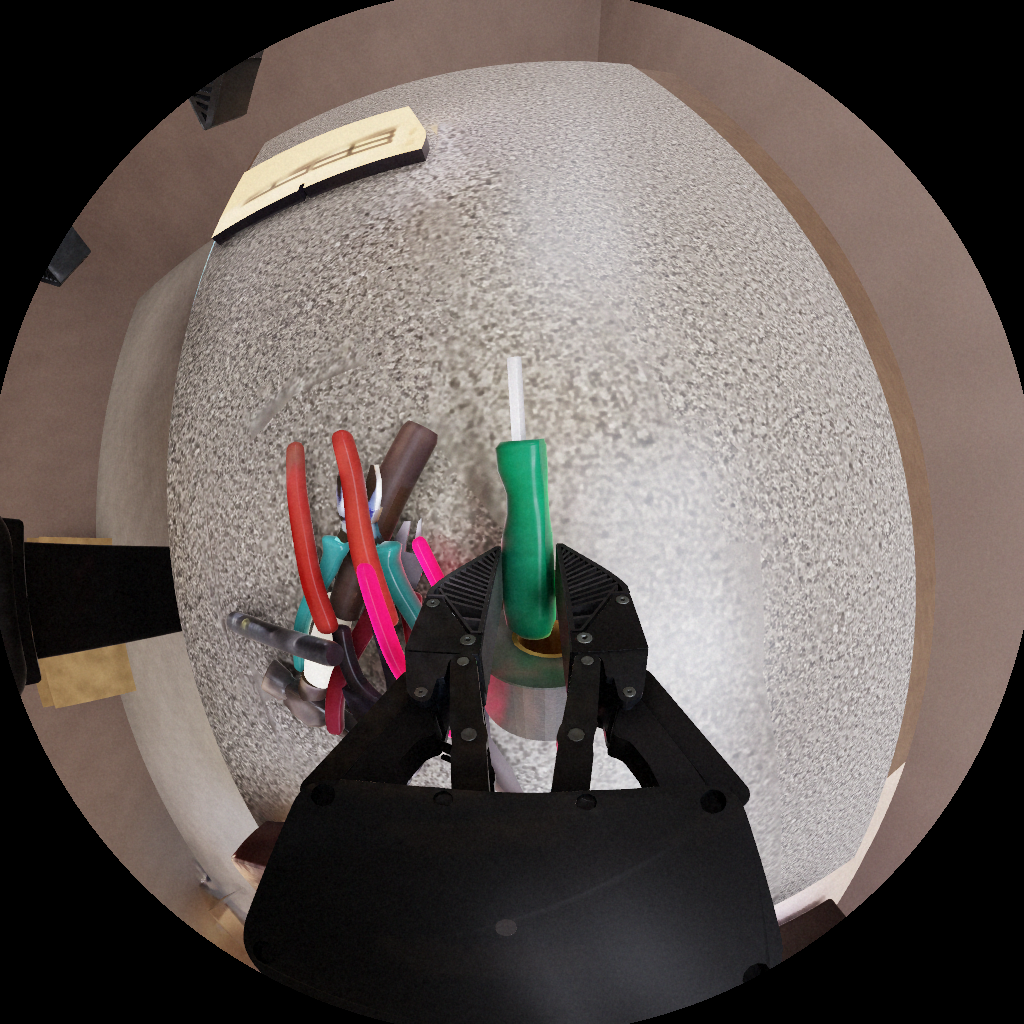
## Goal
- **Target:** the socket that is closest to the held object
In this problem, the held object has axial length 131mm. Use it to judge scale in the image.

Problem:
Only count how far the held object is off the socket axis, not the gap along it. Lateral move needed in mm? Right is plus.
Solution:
7 mm
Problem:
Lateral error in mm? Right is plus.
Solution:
-7 mm
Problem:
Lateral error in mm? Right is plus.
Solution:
-7 mm
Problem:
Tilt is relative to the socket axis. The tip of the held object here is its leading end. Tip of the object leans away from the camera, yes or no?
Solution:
No
